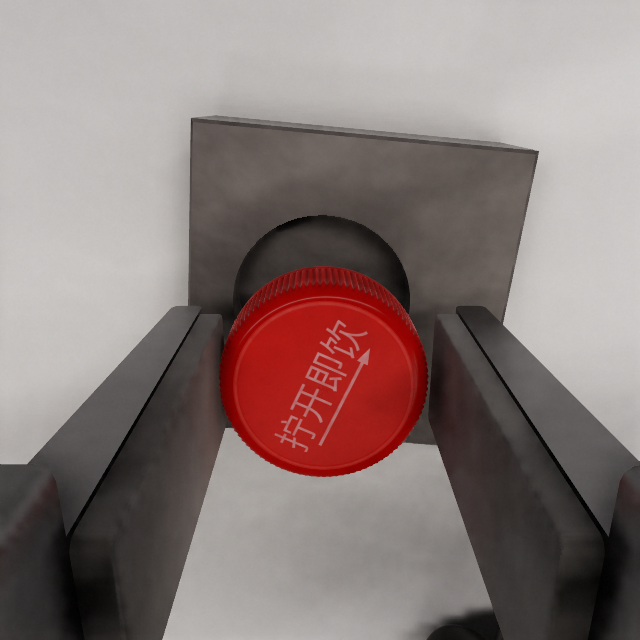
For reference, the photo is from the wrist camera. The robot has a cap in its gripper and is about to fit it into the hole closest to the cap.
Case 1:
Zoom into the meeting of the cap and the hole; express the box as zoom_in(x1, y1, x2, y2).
zoom_in(170, 110, 520, 460)
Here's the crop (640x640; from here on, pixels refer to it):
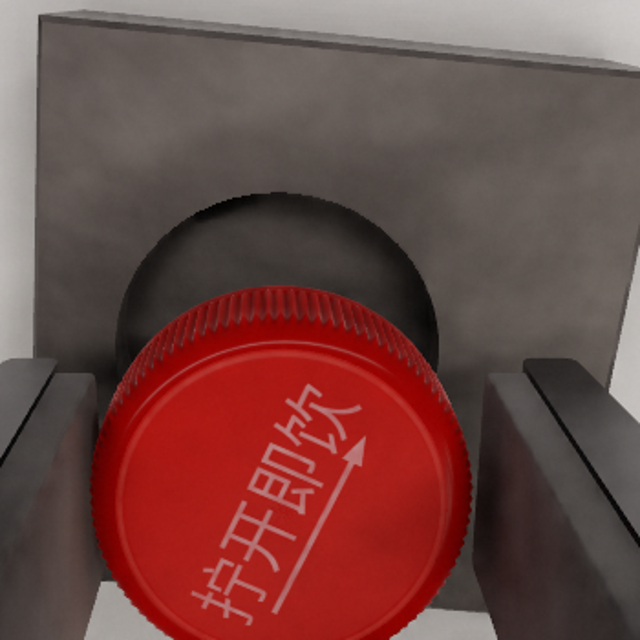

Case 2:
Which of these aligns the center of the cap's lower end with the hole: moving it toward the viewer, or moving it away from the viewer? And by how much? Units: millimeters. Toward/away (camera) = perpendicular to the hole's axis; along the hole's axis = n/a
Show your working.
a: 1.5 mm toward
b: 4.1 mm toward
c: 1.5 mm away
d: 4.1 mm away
Leading end at [279, 453], hole at [276, 354]
Gap along the axis ≈ 14.6 mm
Pushed straight in, it lands at [280, 394]
Its miss has a component of 39.6 px away from the viewer
Scale that way ≈ 9.57 px/mm
Offset = 39.6 / 9.57 = 4.1 mm
Final answer: b

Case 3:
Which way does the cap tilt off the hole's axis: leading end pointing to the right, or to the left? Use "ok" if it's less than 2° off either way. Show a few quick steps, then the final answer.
Leading end at [279, 453]
10 mm back along its center line: [281, 497]
If it were straight, that would be at [279, 505]
The difference has a component of 1.9 px to the right
At about 12.88 px/mm, that's 1.9 / 12.88 = 0.1 mm
Its tail end leans asin(0.1 / 10) = 1° that way, so its leading end points to the left
Final answer: ok

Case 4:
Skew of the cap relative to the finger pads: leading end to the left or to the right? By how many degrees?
0°

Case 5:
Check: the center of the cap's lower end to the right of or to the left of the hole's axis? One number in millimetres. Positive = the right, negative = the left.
0.4

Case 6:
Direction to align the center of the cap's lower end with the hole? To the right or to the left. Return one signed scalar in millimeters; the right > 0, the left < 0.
-0.4

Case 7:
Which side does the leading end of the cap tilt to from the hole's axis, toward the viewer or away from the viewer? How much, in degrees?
away, 4°

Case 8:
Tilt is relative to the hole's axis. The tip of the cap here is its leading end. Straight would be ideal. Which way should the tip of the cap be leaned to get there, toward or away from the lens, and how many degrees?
Toward the lens, 4°
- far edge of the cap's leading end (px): [277, 609]
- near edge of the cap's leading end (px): [282, 283]
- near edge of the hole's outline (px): [279, 192]
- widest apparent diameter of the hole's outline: 324 px
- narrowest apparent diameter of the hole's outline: 306 px
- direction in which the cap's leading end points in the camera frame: [-0.01, -0.28, 0.96]
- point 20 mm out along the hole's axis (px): [275, 433]
